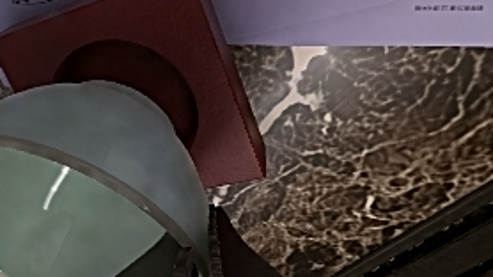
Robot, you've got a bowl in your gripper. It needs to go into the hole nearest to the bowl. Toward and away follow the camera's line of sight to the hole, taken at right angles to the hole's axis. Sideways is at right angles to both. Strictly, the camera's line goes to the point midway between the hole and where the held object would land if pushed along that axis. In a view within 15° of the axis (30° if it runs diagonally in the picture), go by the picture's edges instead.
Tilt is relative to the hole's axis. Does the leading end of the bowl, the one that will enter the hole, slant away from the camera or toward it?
toward
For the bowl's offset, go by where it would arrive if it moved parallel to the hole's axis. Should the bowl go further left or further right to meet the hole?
left
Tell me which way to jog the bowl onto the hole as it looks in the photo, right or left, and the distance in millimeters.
Left, 1.6 millimeters
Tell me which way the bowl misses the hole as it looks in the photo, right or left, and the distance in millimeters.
Right, 1.6 millimeters
